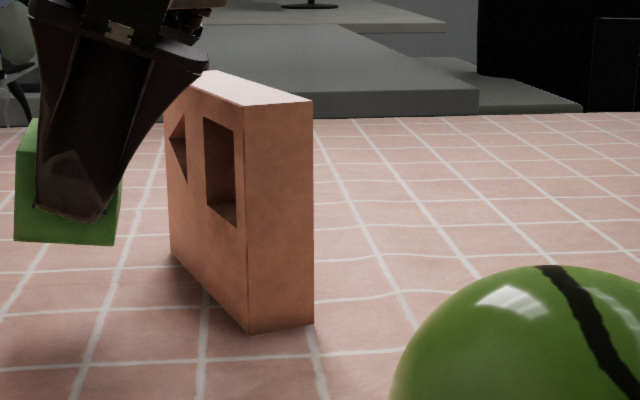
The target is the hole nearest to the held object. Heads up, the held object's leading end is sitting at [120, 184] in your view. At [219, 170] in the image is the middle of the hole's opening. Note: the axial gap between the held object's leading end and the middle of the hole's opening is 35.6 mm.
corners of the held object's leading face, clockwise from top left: [126, 125], [120, 207], [113, 247], [120, 159]
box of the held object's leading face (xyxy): [113, 125, 126, 247]
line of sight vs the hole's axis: 72°
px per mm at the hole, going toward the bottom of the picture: 2.7
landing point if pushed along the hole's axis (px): [213, 174]
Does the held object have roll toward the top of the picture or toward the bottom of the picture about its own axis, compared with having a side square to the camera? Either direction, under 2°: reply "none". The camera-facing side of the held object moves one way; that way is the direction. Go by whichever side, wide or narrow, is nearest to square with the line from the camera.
down
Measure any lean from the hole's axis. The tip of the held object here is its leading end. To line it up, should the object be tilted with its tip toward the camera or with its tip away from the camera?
Tilt it 13° with its tip away from the camera.
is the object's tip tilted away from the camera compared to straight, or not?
no
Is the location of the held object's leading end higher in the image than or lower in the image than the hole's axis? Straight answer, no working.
lower
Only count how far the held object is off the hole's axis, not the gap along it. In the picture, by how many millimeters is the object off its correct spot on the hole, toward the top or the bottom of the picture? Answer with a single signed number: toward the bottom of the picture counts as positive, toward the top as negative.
+1.3 mm
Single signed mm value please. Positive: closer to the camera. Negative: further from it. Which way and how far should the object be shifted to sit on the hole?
8.0
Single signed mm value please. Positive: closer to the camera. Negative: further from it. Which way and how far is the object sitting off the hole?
-8.0
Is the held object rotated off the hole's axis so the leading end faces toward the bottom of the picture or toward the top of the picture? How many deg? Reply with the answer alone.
down, 12°
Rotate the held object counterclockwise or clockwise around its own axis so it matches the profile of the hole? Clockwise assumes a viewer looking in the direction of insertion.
counterclockwise
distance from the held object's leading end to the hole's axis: 8.2 mm
